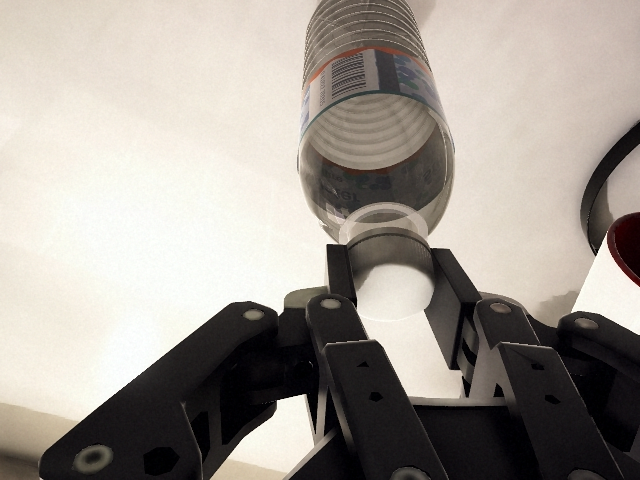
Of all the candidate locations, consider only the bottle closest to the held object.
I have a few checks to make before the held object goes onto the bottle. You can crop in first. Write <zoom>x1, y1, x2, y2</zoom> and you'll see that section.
<zoom>260, 140, 460, 340</zoom>
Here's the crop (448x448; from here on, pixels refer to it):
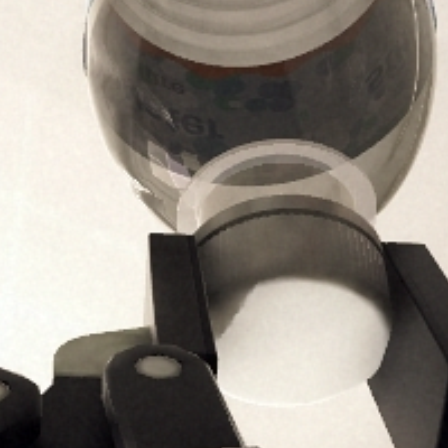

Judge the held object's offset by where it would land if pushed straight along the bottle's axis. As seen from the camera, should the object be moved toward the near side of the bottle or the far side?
far

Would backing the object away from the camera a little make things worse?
No

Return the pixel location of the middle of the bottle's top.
(276, 222)

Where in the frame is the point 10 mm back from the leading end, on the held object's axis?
(286, 319)

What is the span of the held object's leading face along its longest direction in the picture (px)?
206

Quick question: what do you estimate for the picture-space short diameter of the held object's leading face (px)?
142

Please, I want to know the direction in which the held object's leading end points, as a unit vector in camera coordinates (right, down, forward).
[0.02, -0.69, 0.72]

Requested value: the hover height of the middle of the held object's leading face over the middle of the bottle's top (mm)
15.0

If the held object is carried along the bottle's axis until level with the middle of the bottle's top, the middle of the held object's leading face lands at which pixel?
(274, 200)
